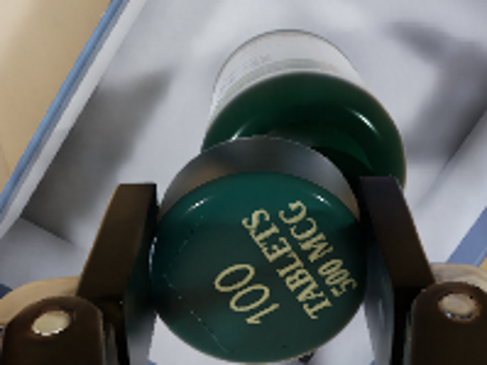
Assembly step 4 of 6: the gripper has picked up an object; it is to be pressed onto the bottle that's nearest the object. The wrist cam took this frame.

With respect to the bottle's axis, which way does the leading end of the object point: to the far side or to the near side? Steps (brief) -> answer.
If it were straight, the object would be seen about 24° from end-on
It's seen about 30° from end-on
Its rear end leans 30 - 24 = 6° to the far side, so its leading end points to the near side
Final answer: near side
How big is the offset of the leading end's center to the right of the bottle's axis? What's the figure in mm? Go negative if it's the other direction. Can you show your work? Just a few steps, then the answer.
Leading end at (259, 227), bottle at (313, 218)
Gap along the axis ≈ 4.7 mm
Pushed straight on, it lands at (259, 217)
Its miss has a component of 53.5 px left
Scale that way ≈ 4.9 px/mm
Offset = 53.5 / 4.9 = 10.9 mm
Final answer: -10.9
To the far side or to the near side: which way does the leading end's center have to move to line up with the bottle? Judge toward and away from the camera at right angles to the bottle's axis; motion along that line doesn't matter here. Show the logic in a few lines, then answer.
Leading end at (259, 227), bottle at (313, 218)
Gap along the axis ≈ 4.7 mm
Pushed straight on, it lands at (259, 217)
Its miss has a component of 7.9 px to the near side
Scale that way ≈ 4.54 px/mm
Offset = 7.9 / 4.54 = 1.7 mm
Final answer: far side
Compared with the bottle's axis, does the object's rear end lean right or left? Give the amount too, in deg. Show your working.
Leading end at (259, 227)
10 mm back along its center line: (259, 254)
If it were straight, that would be at (260, 249)
The difference has a component of 1.8 px left
At about 5.46 px/mm, that's 1.8 / 5.46 = 0.3 mm
Its rear end leans asin(0.3 / 10) = 2° that way, so its leading end points right
Final answer: left, 2°
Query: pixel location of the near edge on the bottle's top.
(304, 146)
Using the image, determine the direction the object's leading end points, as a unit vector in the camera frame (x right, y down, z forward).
[-0.08, -0.37, 0.92]
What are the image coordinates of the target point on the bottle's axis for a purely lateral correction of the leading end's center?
(315, 227)
